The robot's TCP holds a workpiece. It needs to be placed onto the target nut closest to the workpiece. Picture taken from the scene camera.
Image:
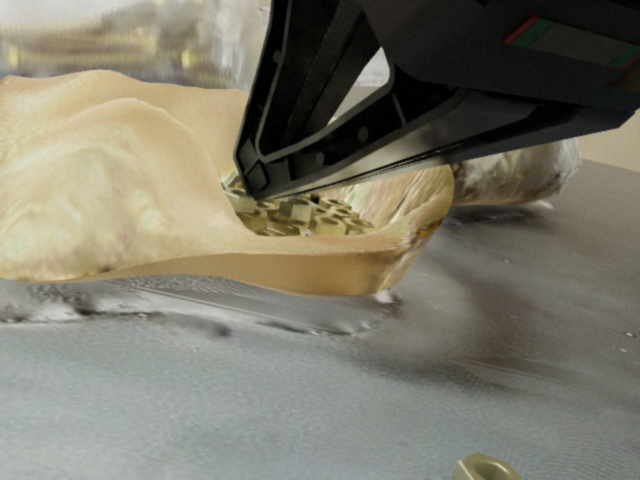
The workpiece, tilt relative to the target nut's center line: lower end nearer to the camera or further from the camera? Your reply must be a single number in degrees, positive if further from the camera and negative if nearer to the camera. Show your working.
If it were straight, the workpiece would be seen about 76° from end-on
It's seen about 73° from end-on
Its back end leans 76 - 73 = 3° nearer to the camera, so its lower end points further from the camera
Answer: +3
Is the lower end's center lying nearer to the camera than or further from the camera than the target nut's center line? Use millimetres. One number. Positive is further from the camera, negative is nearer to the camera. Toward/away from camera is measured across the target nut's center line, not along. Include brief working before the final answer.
Lower end at (275, 195), target nut at (283, 227)
Gap along the axis ≈ 4.7 mm
Pushed straight on, it lands at (271, 213)
Its miss has a component of 10.4 px further from the camera
Scale that way ≈ 1.16 px/mm
Offset = 10.4 / 1.16 = 9.0 mm
Answer: +9.0
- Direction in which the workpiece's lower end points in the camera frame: [-0.25, 0.91, 0.33]
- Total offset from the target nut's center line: 9.7 mm
